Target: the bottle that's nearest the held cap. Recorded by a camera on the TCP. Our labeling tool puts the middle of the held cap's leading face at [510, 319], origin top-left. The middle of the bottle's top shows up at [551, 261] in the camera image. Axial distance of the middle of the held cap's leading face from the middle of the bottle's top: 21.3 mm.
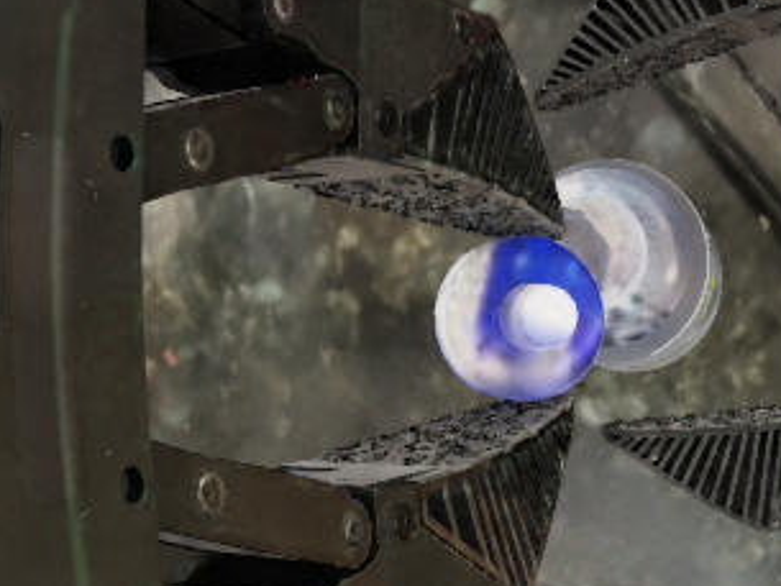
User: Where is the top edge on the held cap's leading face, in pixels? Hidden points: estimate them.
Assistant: [512, 239]

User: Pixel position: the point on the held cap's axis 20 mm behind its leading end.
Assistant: [534, 317]

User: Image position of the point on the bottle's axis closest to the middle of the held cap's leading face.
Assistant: [537, 254]

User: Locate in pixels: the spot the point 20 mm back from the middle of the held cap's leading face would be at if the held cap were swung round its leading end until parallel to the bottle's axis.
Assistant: [492, 318]

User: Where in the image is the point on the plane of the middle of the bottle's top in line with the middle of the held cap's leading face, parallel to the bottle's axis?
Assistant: [526, 319]

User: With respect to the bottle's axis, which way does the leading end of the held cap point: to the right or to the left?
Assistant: left

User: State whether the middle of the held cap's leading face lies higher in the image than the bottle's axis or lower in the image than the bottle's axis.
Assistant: lower

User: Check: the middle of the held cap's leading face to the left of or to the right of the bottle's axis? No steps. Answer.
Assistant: left

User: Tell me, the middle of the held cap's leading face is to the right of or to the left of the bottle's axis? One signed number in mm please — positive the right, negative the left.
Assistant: -5.0
